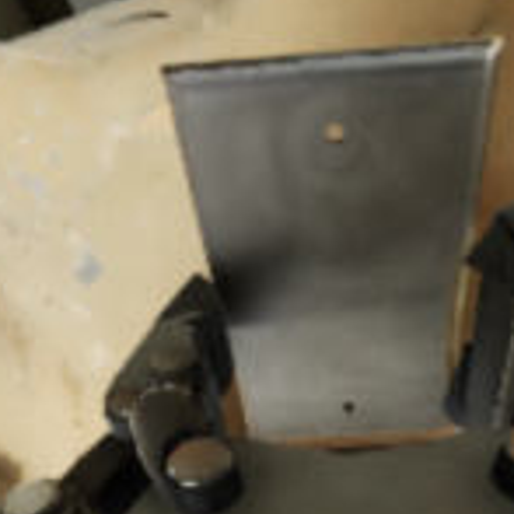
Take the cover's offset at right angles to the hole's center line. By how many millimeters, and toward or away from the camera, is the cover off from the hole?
5 mm away from the camera.

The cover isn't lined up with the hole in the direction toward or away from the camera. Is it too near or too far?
Too far

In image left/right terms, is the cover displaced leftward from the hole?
No

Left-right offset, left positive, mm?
-3 mm

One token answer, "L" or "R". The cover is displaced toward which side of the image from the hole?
R
